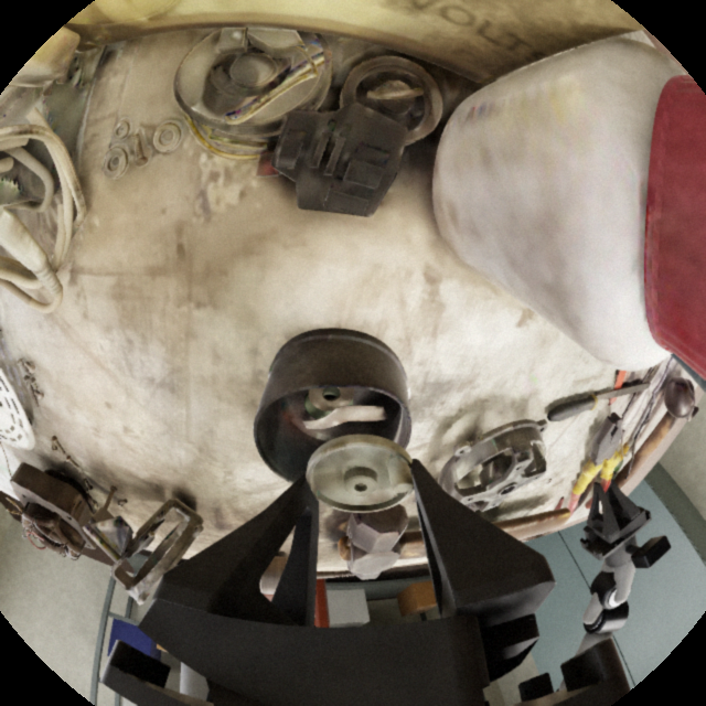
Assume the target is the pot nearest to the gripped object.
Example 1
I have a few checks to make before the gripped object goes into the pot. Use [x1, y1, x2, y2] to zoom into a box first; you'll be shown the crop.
[170, 270, 500, 600]
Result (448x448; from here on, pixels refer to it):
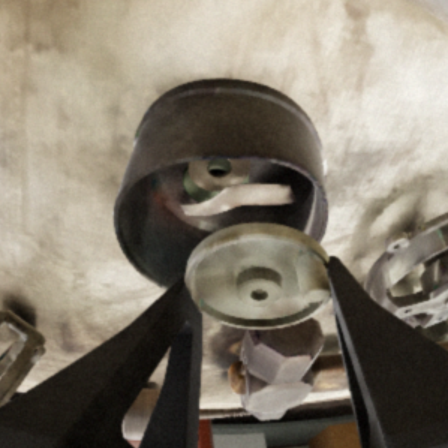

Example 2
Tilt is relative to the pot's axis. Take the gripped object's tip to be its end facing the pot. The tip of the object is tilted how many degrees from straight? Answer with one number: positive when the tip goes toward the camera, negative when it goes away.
-5°

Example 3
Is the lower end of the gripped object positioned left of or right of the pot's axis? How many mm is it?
9.9 mm right

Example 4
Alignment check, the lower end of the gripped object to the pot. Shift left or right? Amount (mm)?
9.9 mm left

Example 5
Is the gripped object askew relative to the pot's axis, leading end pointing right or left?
Right

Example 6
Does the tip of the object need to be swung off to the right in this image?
No.

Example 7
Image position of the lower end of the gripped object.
[258, 275]

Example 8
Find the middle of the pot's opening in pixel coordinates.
[221, 241]

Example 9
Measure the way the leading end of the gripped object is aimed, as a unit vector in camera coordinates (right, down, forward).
[0.04, -0.43, 0.90]

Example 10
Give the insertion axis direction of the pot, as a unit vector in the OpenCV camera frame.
[-0.14, -0.49, 0.86]

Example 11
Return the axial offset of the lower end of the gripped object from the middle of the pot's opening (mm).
16.1

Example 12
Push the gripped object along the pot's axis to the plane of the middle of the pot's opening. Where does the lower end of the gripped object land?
[251, 237]
